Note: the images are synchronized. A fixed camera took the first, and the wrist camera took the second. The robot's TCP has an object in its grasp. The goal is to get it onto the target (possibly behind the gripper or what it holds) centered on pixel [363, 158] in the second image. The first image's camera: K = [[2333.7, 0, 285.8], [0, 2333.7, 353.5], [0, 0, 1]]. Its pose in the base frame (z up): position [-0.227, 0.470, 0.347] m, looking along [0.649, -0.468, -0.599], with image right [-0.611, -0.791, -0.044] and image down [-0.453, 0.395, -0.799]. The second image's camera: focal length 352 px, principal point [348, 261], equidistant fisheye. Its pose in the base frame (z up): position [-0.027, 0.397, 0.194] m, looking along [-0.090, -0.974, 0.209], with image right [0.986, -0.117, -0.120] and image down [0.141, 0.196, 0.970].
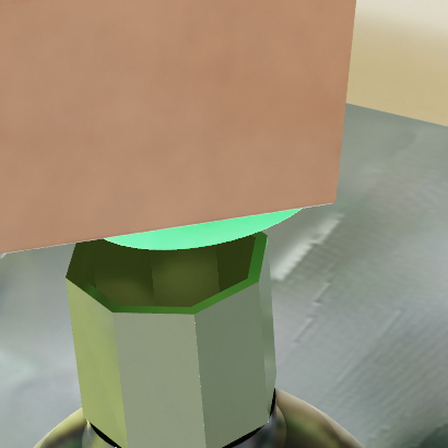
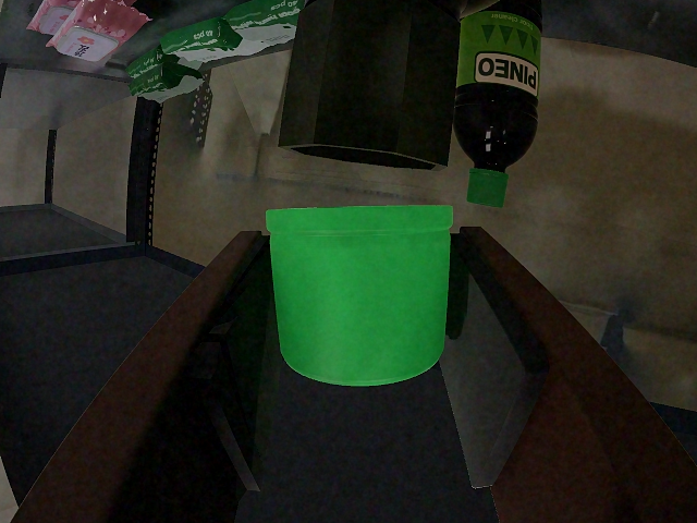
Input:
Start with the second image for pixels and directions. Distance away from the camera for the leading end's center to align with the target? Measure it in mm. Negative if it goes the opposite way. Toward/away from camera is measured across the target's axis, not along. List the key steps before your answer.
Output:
The second image: leading end at [359, 206], target at [363, 158]
The first image: leading end at [204, 187], target at [168, 255]
Let g be the gap along the axis, d the offset away from the second image's camera, and s the offset to the right in the second image
s ≈ 0.2 mm
In the second image it looks 7.8 mm out along the axis: 1.0 g + 0.08 d = 7.8
In the first image it looks 5.0 mm across the axis (right is positive): 0.89 d - 0.46 s = 5.0
Solving: g = 7.3 mm, d = 5.7 mm
So: -5.7

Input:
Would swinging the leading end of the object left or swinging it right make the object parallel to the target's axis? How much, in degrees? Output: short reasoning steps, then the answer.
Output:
Leading end at [359, 206]
20 mm back along its center line: [361, 323]
If it were straight, that would be at [344, 320]
The difference has a component of 17.1 px right
At about 5.74 px/mm, that's 17.1 / 5.74 = 3.0 mm
Its rear end leans asin(3.0 / 20) = 9° that way, so its leading end points left
So: 9 degrees right

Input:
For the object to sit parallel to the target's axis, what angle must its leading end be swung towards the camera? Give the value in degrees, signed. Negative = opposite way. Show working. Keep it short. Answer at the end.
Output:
If it were straight, the object would be seen about 93° from end-on
It's seen about 90° from end-on
Its rear end leans 93 - 90 = 3° towards the camera, so its leading end points away from the camera
So: 3
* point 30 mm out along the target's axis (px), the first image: [148, 34]
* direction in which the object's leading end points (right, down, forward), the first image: [0.17, 0.84, 0.51]
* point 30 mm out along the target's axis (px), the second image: [340, 348]
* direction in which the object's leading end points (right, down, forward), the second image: [-0.03, -0.99, -0.16]
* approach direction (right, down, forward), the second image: [0.12, -0.97, -0.21]
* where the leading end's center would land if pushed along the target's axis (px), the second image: [364, 161]
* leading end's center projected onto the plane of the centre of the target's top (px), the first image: [208, 238]

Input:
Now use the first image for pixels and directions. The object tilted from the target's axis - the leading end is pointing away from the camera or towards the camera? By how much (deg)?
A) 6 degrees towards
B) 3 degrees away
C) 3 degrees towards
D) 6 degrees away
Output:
A

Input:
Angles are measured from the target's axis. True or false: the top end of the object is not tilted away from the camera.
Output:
False

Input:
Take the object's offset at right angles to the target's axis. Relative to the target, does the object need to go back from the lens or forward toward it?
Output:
Forward toward the lens, 2.9 mm.
